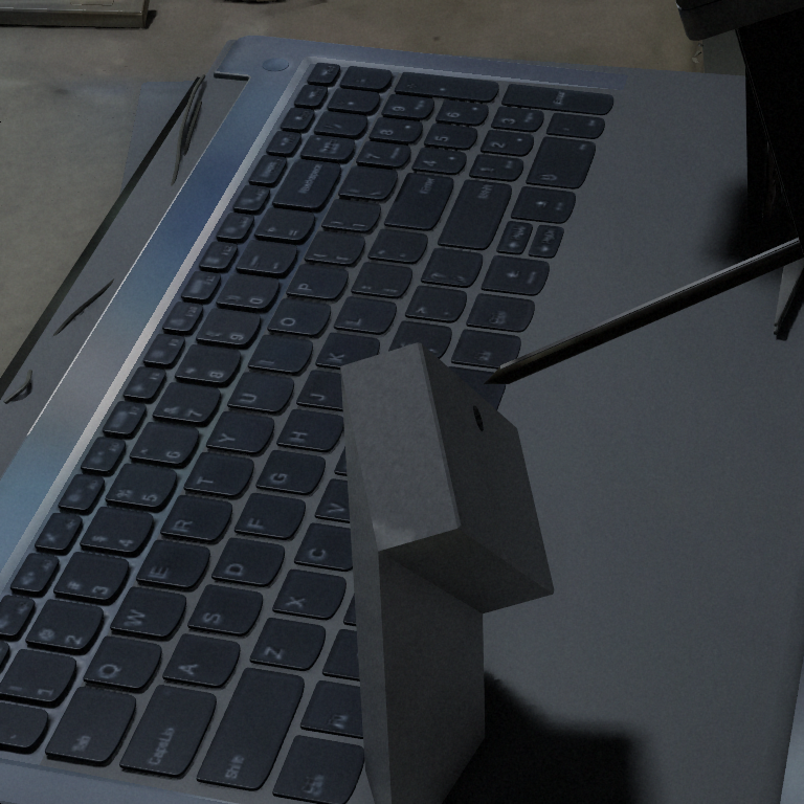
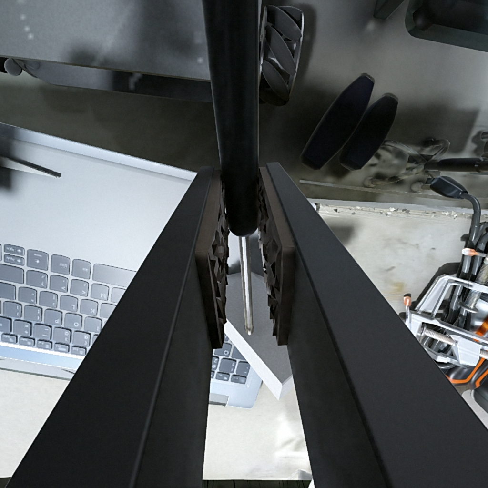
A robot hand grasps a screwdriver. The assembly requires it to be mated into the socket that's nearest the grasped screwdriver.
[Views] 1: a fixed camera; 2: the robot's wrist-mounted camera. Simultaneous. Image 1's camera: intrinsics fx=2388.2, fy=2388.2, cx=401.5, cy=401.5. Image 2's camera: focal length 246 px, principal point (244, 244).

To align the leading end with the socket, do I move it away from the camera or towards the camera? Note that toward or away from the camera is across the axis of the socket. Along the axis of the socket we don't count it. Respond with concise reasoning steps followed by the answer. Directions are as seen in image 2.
Image 2: leading end at (249, 335), socket at (248, 327)
Image 1: leading end at (483, 384), socket at (478, 417)
Let g be the gap along the axis, d the offset away from image 2's camera, and s the offset to the right in image 2
s ≈ 0.9 mm
In image 2 it looks -3.9 mm out along the axis: 0.58 g + 0.81 d = -3.9
In image 1 it looks 3.0 mm out along the axis: 0.98 g + 0.11 d - 0.19 s = 3.0
Solving: g = 4.1 mm, d = -7.8 mm
So: away
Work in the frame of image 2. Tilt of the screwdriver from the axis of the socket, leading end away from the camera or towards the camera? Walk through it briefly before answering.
If it were straight, the screwdriver would be seen about 34° from end-on
It's seen about 29° from end-on
Its back end leans 34 - 29 = 5° towards the camera, so its leading end points away from the camera
So: away
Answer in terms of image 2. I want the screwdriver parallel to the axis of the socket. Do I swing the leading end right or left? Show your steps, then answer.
Leading end at (249, 335)
50 mm back along its center line: (246, 273)
If it were straight, that would be at (254, 267)
The difference has a component of 7.9 px left
At about 2.32 px/mm, that's 7.9 / 2.32 = 3.4 mm
Its back end leans asin(3.4 / 50) = 4° that way, so its leading end points right
So: left
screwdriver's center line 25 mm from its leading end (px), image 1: (592, 337)
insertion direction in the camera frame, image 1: [-0.93, 0.28, 0.24]
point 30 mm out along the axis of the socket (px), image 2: (251, 292)
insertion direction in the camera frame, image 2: [-0.03, 0.81, 0.58]
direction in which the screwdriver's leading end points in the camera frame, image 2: [0.05, 0.76, 0.64]
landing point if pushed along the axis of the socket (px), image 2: (249, 339)
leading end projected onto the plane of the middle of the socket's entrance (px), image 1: (464, 389)
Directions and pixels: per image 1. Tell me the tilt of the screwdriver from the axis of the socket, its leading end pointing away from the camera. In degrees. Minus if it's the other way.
-1
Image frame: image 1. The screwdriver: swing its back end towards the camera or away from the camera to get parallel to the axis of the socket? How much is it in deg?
1° towards
